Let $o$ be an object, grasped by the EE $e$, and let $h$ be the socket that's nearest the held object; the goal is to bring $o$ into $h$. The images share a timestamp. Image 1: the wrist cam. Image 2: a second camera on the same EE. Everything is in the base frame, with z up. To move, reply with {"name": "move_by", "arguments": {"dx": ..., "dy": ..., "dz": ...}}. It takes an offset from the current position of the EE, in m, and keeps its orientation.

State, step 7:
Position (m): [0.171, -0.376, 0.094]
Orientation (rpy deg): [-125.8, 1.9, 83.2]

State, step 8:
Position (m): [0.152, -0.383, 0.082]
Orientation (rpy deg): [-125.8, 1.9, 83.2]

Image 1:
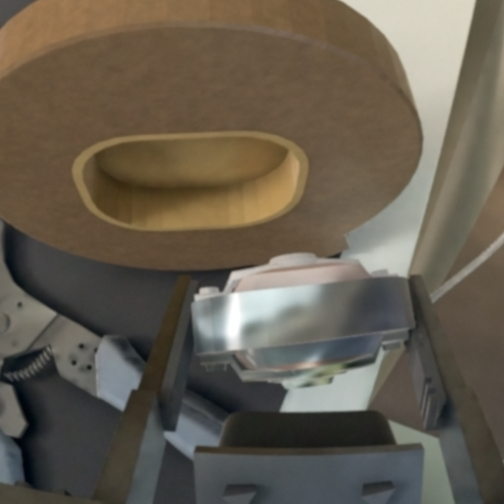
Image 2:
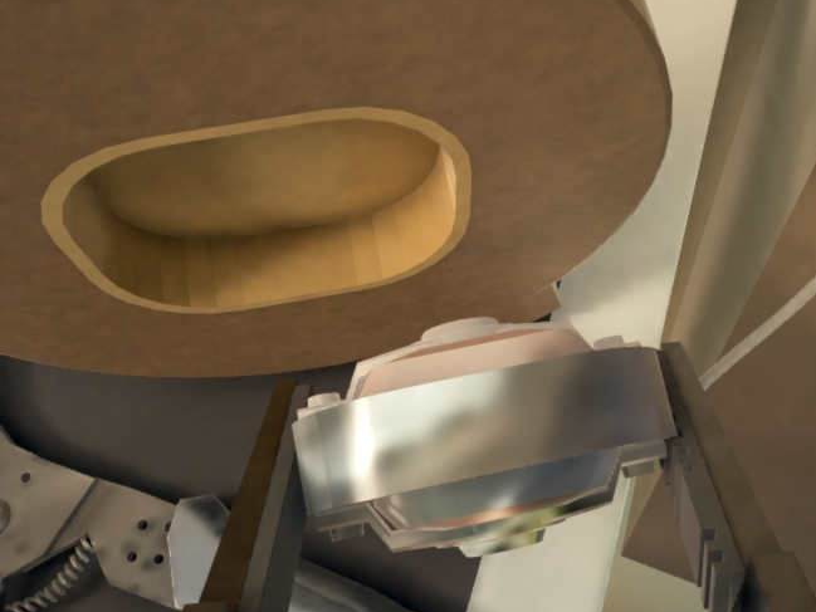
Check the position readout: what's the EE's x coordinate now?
0.152 m
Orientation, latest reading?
[-125.8, 1.9, 83.2]
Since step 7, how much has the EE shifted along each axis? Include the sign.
[-0.019, -0.007, -0.012]
